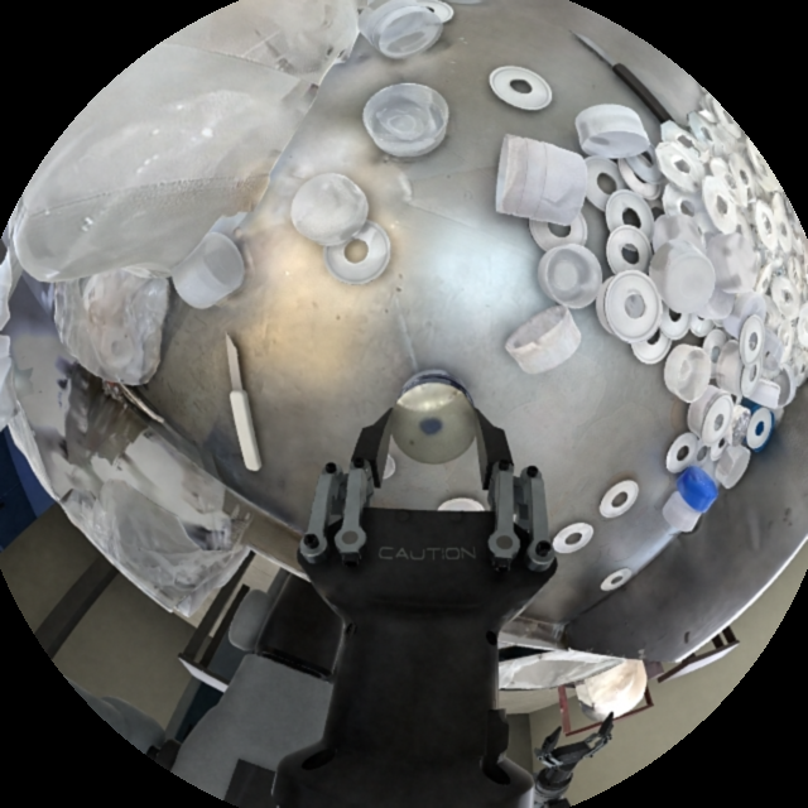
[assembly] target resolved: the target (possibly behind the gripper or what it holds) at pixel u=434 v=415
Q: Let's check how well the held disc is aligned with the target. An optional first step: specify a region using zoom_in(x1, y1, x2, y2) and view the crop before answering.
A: zoom_in(350, 310, 540, 500)
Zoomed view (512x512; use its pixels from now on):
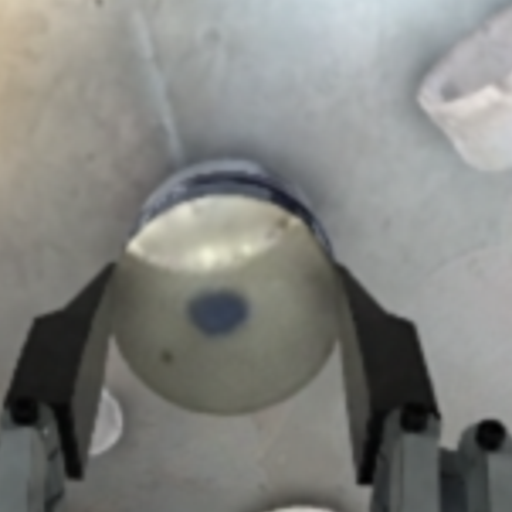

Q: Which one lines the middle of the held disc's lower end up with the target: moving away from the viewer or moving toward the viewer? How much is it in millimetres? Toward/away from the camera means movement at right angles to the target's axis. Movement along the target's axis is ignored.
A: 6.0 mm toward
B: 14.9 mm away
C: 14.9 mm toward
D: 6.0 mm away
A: D

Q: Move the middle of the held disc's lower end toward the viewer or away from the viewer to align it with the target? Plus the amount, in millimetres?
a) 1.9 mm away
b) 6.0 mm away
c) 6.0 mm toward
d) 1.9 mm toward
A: b
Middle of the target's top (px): (227, 285)
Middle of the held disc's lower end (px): (225, 309)
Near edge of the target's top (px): (228, 176)
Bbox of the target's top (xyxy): [117, 178, 337, 380]
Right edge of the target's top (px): (337, 286)
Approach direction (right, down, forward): [0.10, -0.36, 0.93]
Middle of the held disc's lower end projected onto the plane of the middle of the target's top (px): (226, 264)
